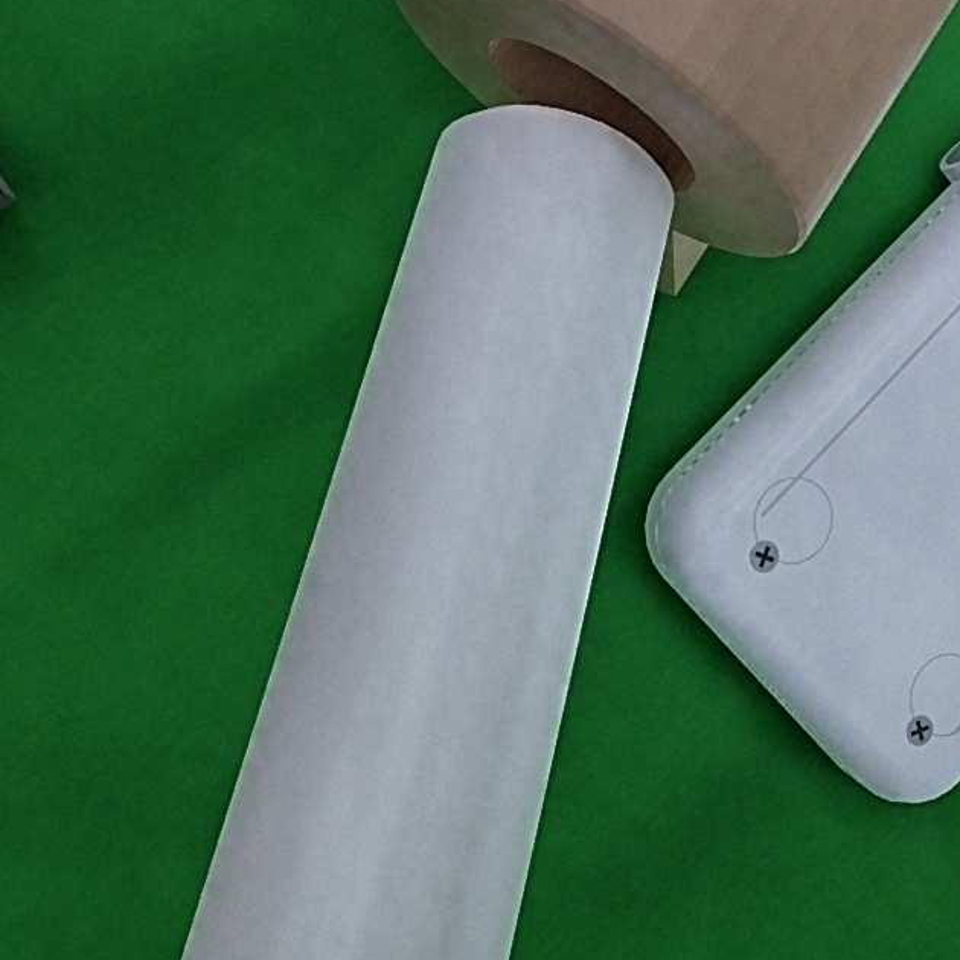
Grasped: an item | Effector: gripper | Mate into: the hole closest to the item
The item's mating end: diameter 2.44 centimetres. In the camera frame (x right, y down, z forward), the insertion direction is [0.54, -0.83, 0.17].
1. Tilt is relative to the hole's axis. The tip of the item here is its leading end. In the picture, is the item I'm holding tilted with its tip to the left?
Yes
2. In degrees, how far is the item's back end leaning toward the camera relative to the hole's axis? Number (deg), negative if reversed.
18
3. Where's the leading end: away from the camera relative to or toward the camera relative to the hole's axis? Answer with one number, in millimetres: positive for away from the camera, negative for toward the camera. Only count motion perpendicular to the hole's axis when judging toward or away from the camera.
0
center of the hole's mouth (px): [591, 118]
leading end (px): [559, 167]
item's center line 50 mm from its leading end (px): [426, 661]
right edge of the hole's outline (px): [692, 189]
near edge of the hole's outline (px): [613, 87]
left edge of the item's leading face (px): [444, 124]
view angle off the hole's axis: 74°
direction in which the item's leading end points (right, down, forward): [0.20, -0.90, 0.40]
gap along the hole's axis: 6 mm
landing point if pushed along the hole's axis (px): [592, 118]
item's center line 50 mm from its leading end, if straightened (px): [268, 592]
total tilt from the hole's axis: 24°
